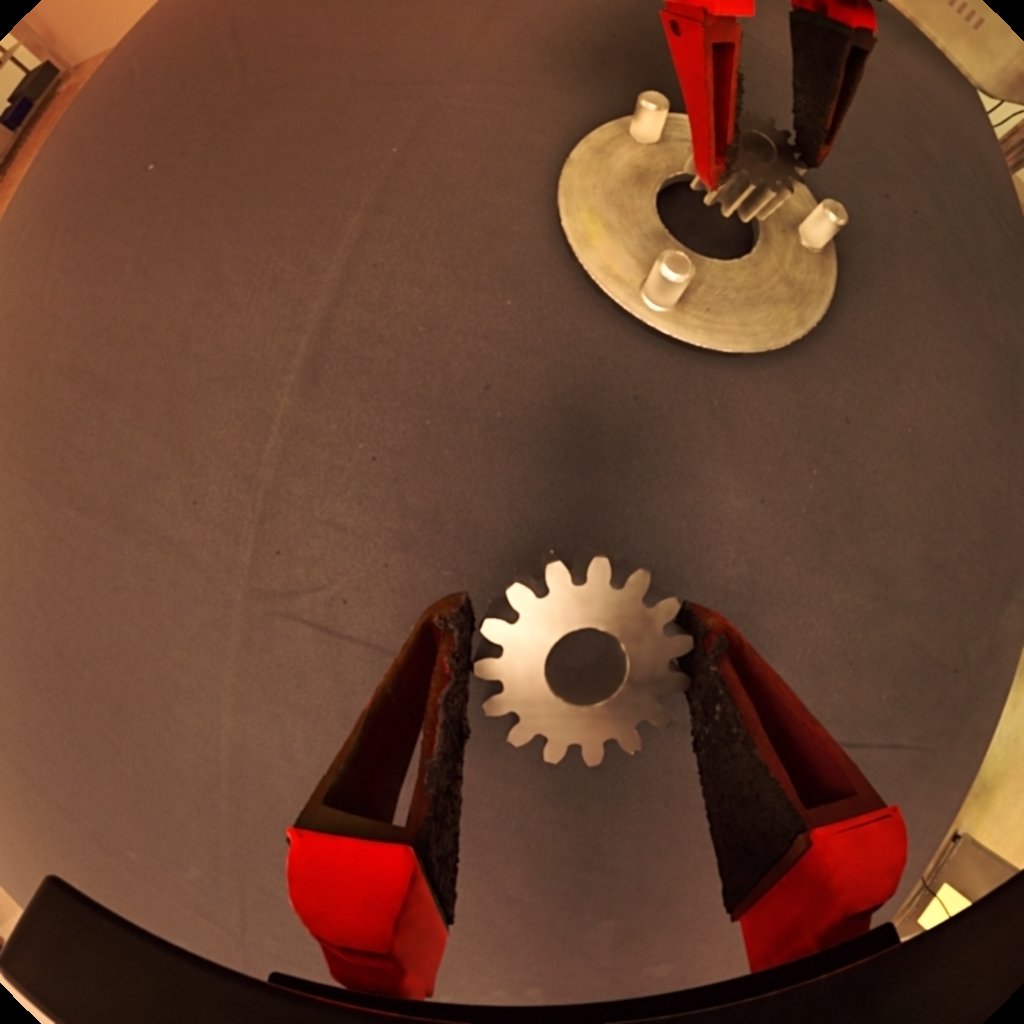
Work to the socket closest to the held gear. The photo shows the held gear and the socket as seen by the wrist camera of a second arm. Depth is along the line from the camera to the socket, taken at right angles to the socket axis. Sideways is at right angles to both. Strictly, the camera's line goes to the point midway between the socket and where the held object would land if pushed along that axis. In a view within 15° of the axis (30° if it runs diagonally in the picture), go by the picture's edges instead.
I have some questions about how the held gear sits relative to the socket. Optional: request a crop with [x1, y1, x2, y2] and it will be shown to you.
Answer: [620, 80, 810, 270]
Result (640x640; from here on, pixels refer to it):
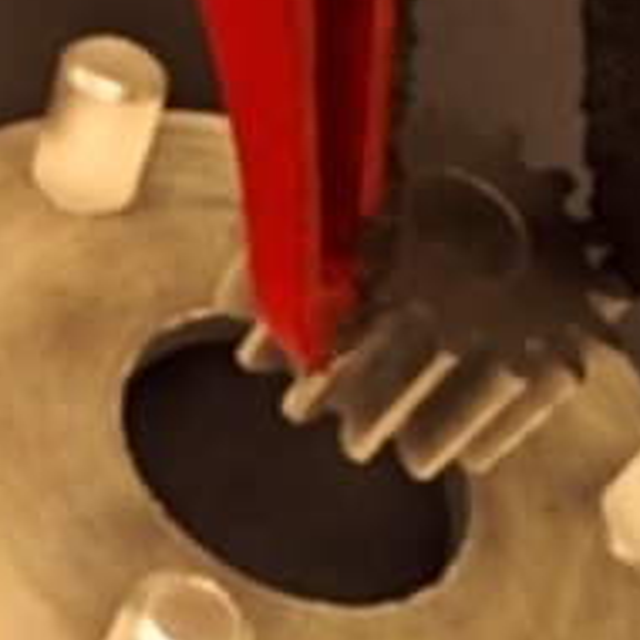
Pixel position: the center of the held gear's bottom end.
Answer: [377, 330]
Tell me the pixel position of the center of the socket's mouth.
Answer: [302, 448]
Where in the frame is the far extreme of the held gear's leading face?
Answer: [433, 236]
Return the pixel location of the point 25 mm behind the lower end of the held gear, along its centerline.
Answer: [465, 223]
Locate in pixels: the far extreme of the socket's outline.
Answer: [363, 345]
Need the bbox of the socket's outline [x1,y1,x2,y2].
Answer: [122, 309, 471, 605]
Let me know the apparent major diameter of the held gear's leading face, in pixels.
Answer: 355 px
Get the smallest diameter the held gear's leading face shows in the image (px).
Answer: 231 px
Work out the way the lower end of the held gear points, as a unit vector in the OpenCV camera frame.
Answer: [-0.01, -0.11, 0.99]
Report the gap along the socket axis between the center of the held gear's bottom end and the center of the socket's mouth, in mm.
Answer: 28 mm
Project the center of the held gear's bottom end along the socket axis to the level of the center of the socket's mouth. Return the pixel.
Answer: [305, 451]
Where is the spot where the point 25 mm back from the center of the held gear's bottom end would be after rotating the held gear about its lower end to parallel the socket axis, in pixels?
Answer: [452, 202]
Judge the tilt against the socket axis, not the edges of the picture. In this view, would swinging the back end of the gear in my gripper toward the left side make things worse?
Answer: No
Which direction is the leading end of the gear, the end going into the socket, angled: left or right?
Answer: left
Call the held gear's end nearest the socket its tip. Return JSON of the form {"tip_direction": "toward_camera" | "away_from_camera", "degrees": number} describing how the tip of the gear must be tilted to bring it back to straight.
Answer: {"tip_direction": "toward_camera", "degrees": 4.4}
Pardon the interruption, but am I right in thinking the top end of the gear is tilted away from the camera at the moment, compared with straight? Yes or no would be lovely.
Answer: No
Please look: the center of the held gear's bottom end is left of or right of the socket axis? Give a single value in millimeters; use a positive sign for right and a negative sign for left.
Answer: 1
